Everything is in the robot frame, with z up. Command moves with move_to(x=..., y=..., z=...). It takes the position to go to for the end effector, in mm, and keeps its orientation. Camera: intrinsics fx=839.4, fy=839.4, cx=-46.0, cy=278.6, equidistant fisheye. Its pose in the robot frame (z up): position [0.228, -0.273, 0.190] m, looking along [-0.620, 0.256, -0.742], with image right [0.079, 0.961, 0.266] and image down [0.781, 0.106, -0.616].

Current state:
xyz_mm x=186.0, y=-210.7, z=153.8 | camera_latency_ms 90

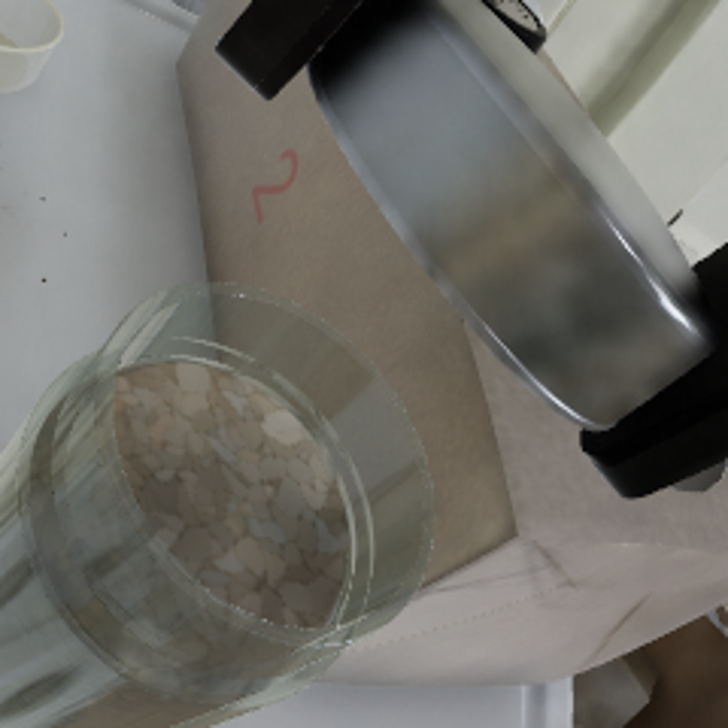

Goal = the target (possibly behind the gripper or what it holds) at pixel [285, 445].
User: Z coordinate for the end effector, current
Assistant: 153.8 mm
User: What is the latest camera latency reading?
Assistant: 90 ms
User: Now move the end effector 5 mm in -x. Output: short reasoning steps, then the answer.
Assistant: Now at x=186.0, y=-210.7, z=153.8
Move by x=-5.0, y=0.0, z=0.0
x: 186.0 - 5.0 = 181.0
y: -210.7 + 0.0 = -210.7
z: 153.8 + 0.0 = 153.8
Final answer: move_to(x=181.0, y=-210.7, z=153.8)
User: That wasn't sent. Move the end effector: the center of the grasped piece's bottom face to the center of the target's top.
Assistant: move_to(x=196.8, y=-222.9, z=131.7)
